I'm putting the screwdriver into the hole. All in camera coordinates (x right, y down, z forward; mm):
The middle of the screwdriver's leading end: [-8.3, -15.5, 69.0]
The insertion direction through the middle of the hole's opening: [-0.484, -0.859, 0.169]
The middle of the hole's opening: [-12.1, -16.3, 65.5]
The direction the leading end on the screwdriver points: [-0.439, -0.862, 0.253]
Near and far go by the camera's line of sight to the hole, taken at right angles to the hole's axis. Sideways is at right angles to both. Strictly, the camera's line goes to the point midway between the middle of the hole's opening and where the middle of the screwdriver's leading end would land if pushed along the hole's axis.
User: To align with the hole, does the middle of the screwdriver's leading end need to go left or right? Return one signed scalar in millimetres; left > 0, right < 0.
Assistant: 3.0

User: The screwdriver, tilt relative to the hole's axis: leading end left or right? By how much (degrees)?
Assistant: 2° right

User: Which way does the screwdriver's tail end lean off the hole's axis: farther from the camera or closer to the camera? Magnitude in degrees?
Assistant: 5° closer

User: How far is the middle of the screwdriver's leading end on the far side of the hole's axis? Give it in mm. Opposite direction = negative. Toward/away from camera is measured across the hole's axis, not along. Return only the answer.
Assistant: 3.9
